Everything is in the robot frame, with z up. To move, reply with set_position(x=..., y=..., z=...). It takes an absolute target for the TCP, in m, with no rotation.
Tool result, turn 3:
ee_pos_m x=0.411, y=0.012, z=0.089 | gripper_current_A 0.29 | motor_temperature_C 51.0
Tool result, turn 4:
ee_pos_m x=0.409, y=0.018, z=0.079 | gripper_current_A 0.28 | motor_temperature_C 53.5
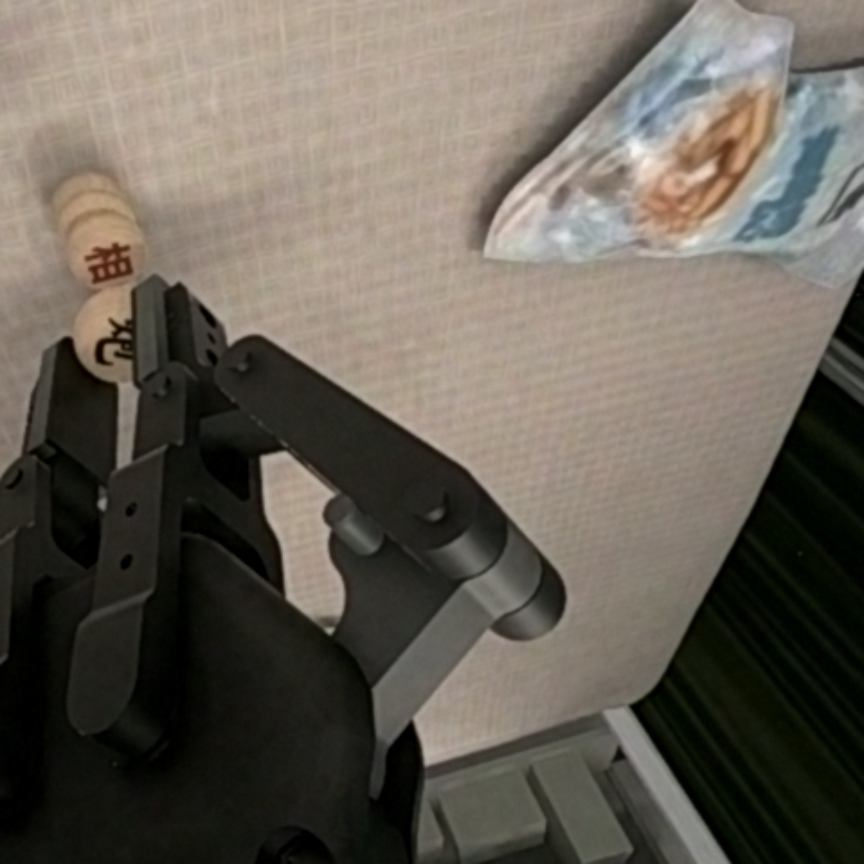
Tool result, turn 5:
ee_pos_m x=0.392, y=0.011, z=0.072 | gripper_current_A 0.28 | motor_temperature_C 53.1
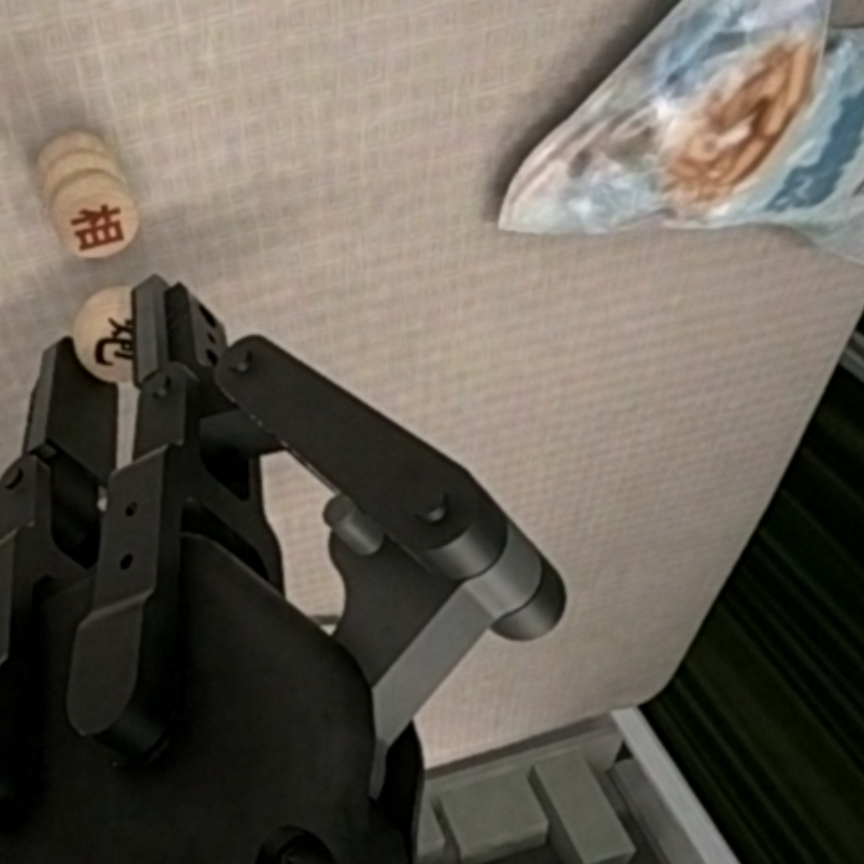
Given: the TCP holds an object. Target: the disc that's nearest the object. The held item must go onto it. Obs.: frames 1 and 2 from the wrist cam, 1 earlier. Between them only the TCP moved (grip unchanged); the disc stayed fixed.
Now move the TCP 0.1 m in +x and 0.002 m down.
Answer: set_position(x=0.492, y=0.011, z=0.070)
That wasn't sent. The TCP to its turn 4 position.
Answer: set_position(x=0.409, y=0.018, z=0.079)
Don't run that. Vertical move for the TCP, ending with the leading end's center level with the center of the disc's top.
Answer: set_position(x=0.392, y=0.011, z=0.044)
